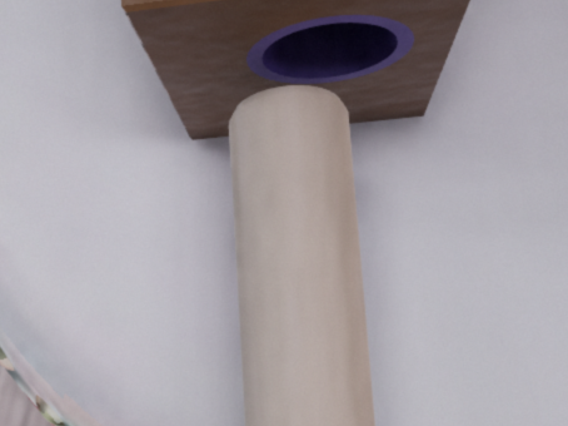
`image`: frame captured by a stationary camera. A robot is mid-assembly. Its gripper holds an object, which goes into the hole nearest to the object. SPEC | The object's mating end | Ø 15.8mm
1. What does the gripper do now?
Swing the object's back end 8° away from the camera, pivoting on its leading end. Shift the object 5.8 mm right and 4.3 mm towards the camera. Then guide it straight in.
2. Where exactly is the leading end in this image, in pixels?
(287, 107)
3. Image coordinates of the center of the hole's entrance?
(328, 52)
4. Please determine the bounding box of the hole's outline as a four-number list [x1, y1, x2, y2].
[262, 22, 397, 78]
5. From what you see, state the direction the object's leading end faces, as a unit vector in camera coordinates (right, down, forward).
[-0.04, -0.98, 0.20]
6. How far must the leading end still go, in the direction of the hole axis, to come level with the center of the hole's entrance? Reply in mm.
5.1 mm
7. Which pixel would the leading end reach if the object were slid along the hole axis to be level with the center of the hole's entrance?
(284, 71)
